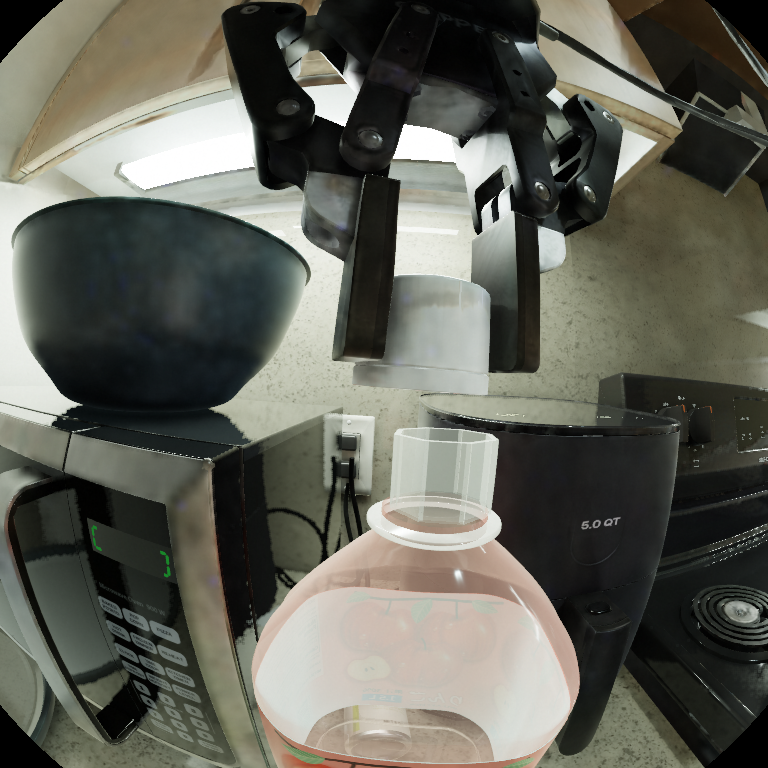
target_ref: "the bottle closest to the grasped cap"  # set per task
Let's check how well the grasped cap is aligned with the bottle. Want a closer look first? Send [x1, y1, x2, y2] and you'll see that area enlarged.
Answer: [300, 210, 570, 480]
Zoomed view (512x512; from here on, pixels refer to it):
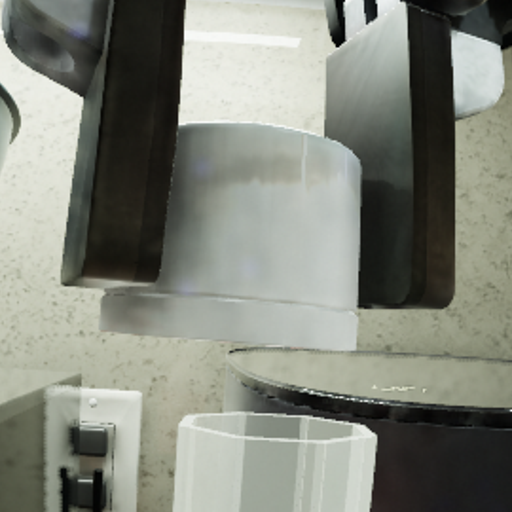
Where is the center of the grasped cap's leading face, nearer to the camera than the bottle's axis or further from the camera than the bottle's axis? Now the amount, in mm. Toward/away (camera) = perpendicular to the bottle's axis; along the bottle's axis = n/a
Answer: nearer, 1.8 mm
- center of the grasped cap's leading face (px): (227,341)
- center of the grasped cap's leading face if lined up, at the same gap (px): (282,344)
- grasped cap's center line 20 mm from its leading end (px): (238,178)
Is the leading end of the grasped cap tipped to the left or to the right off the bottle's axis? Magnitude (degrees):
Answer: left, 1°
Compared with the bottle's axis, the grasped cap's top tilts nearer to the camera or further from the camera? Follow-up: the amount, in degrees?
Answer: 0°
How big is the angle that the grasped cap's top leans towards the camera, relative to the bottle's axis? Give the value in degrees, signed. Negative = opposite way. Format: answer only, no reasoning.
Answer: 0
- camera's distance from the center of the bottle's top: 8.1 cm
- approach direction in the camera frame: [-0.05, 1.00, 0.00]
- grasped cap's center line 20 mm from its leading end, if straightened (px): (235,178)
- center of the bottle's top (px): (277,425)
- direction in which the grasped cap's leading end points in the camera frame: [-0.08, 1.00, 0.01]
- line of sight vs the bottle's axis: 82°
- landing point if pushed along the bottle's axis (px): (222,424)
